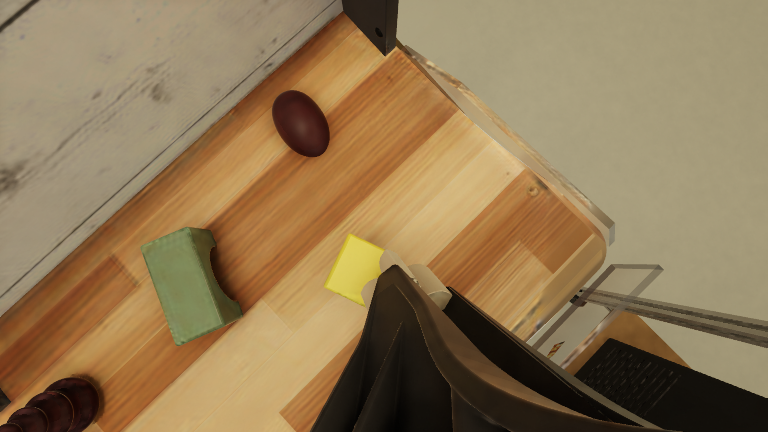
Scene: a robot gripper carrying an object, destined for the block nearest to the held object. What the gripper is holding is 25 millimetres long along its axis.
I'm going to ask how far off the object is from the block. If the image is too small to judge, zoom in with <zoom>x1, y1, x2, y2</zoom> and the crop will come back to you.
<zoom>300, 150, 550, 400</zoom>
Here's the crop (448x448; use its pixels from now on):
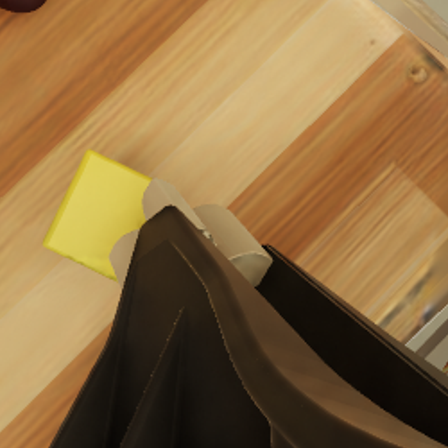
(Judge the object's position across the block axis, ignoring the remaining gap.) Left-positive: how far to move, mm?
15.6 mm
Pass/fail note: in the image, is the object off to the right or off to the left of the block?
Off to the right
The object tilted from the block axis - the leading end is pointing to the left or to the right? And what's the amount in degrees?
Unclear from this view: somewhere between 58.0° left and 4.0° left. A closer look or another angle would help.
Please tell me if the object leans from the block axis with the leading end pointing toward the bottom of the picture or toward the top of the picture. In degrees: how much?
Hard to tell from this view: somewhere between 56.0° up and 2.0° up. I'd look again from closer, or from another side.
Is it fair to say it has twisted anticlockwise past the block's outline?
No
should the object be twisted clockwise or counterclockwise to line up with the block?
counterclockwise
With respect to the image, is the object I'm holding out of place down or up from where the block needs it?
down
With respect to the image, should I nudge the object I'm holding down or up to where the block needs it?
up
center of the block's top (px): (110, 218)
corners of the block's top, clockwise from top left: (87, 147), (180, 191), (134, 291), (40, 246)
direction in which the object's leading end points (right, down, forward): [-0.27, -0.30, 0.92]
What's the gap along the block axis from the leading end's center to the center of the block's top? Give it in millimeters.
Unclear when looking along the axis: probably 0 to 17 mm. A look from the side would help.
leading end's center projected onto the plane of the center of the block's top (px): (168, 230)
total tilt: 27.7°
